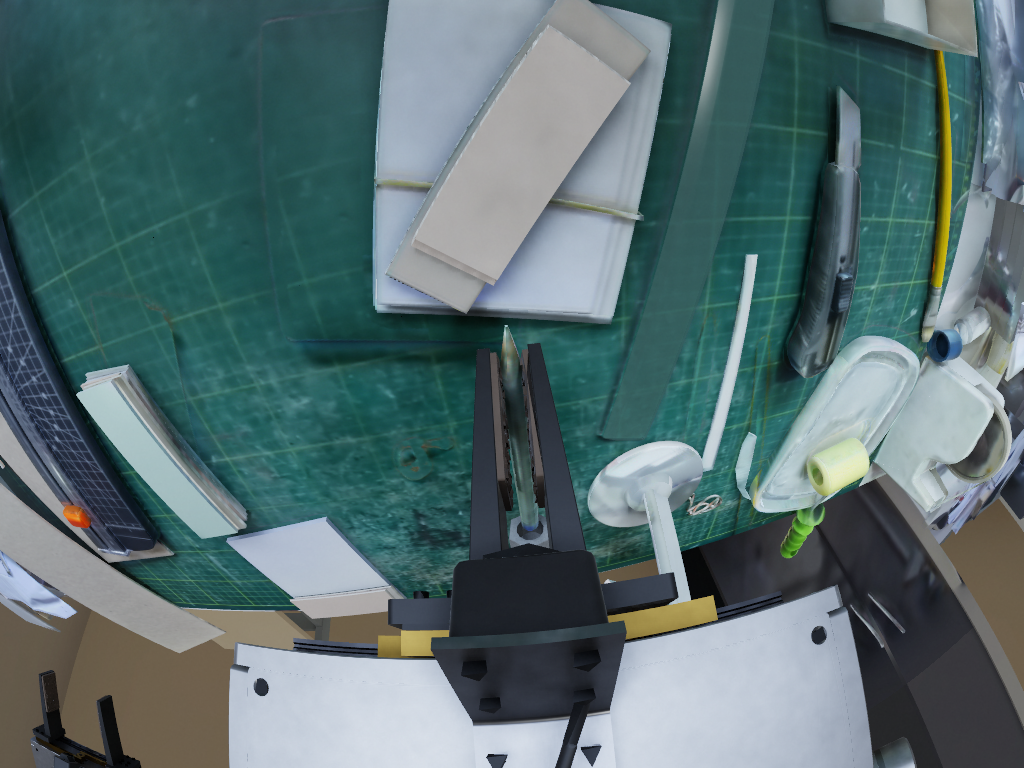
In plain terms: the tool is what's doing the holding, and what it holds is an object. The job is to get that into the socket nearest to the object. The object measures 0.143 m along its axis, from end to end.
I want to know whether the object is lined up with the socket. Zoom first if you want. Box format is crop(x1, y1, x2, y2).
crop(480, 480, 580, 580)
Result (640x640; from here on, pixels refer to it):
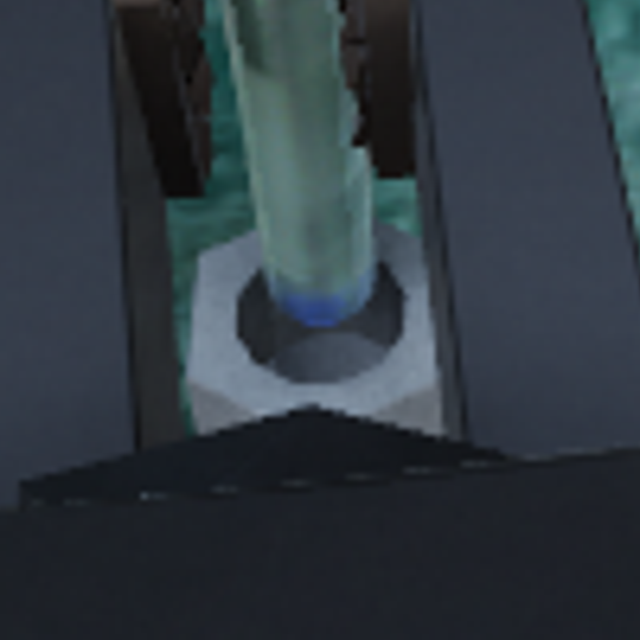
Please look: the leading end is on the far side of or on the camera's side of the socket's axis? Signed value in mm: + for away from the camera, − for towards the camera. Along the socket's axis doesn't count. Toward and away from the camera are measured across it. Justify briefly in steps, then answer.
Leading end at [321, 283], socket at [320, 313]
Gap along the axis ≈ 1.2 mm
Pushed straight in, it lands at [322, 290]
Its miss has a component of 22.8 px away from the camera
Scale that way ≈ 9.2 px/mm
Offset = 22.8 / 9.2 = 2.5 mm
So: 2.5
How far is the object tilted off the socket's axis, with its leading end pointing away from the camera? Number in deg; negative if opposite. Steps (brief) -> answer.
If it were straight, the object would be seen about 35° from end-on
It's seen about 24° from end-on
Its tail end leans 35 - 24 = 11° towards the camera, so its leading end points away from the camera
So: 11
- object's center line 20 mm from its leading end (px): [309, 183]
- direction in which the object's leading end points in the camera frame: [0.08, 0.67, 0.74]
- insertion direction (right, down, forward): [0.11, 0.80, 0.60]
